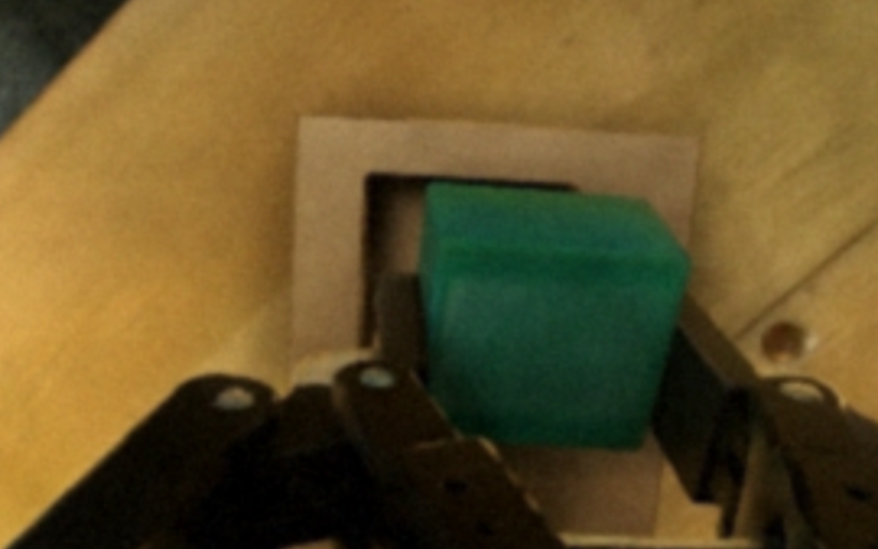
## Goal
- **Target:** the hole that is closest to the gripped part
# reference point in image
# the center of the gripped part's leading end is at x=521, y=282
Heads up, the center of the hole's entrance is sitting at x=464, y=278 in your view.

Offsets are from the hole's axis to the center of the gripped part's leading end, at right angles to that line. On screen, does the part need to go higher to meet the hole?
No

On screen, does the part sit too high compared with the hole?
Yes

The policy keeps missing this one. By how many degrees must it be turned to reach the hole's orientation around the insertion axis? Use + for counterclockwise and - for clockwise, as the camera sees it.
2°

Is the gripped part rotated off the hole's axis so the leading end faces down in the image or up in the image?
up

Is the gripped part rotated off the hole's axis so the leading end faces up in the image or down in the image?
up

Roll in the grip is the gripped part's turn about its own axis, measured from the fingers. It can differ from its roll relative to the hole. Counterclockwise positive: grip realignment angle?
+2°

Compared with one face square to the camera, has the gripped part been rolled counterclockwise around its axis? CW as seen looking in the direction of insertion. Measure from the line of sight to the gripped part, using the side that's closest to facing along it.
no

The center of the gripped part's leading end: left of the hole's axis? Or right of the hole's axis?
right
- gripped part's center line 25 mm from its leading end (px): x=547, y=350
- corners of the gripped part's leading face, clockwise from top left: x=426, y=179, x=649, y=195, x=606, y=373, x=404, y=361
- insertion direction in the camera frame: [0.07, -0.21, 0.98]
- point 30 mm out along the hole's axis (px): x=468, y=307

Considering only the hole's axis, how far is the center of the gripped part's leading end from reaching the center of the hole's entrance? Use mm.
Unclear when looking along the axis: probably 0 to 16 mm. A side view would settle it.
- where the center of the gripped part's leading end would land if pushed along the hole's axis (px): x=517, y=273
